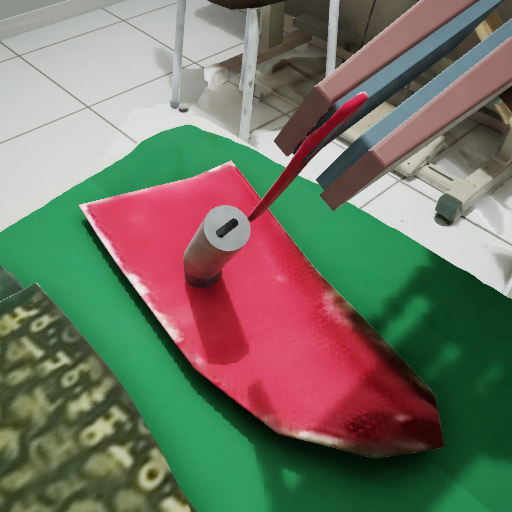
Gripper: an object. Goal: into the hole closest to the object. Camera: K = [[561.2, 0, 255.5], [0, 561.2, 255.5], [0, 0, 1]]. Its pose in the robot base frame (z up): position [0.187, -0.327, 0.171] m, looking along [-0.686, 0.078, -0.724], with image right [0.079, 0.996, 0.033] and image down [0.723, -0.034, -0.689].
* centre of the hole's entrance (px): [227, 228]
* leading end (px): [254, 216]
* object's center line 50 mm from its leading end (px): [321, 138]
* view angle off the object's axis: 23°
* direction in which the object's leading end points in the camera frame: [-0.26, 0.23, 0.94]
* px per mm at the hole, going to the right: 3.3
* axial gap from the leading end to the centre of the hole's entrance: 16.1 mm
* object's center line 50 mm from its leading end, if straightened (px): [323, 137]
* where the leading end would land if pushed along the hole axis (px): [240, 232]
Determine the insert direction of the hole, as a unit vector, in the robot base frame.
[-0.49, -0.20, -0.85]
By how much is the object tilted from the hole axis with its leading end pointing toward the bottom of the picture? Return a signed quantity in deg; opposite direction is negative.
0
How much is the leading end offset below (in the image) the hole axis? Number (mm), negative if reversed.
1.0
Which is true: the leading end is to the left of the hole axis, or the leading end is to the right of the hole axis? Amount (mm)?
right, 4.2 mm
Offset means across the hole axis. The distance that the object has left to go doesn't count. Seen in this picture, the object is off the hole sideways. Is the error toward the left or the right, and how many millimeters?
Toward the right, 4.2 mm
